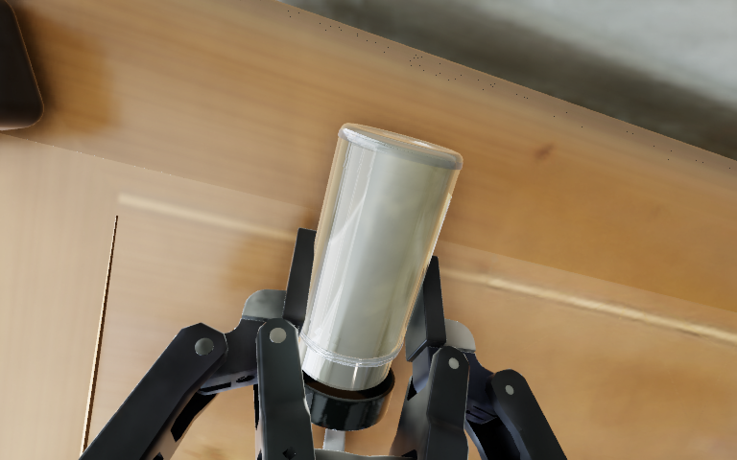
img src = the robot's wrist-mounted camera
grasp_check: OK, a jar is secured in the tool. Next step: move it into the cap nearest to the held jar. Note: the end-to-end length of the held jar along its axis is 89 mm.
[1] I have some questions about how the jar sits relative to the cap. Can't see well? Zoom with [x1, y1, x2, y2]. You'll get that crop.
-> [120, 30, 550, 460]
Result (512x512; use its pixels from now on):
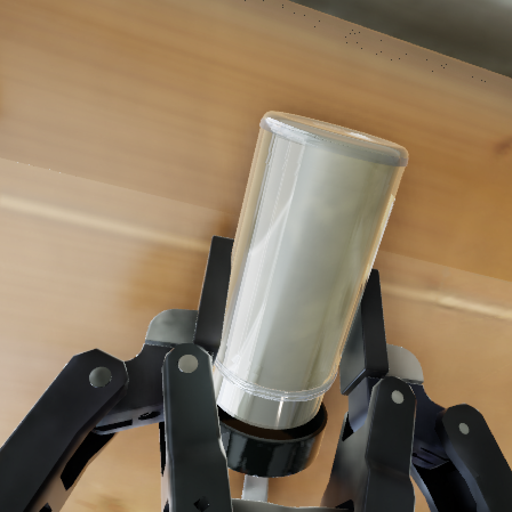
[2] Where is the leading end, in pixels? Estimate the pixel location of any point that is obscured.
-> (265, 386)
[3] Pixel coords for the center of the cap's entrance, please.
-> (264, 399)
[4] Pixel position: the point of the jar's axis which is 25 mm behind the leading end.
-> (282, 323)
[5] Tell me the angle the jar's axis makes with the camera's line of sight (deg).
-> 54 degrees
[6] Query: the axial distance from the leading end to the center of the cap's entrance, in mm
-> 4.7 mm
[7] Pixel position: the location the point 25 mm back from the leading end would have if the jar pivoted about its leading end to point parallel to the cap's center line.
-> (281, 318)
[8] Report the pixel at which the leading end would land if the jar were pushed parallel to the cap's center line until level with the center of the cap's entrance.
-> (262, 398)
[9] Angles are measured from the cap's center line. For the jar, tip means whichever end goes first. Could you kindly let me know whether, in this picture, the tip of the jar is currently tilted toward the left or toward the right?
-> The tip is tilted toward the left.
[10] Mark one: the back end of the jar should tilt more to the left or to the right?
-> left
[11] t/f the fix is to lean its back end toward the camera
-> false
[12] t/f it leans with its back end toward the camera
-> true
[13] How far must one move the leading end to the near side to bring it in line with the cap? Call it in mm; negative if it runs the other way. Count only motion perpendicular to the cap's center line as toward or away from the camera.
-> 0.3
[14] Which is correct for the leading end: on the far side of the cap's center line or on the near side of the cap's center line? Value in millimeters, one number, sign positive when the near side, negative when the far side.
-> -0.3
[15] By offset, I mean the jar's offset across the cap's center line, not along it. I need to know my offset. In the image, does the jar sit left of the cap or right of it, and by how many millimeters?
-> Left of it, 0.9 mm
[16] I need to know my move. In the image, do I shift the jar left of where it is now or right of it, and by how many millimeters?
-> Right of it, 0.9 mm
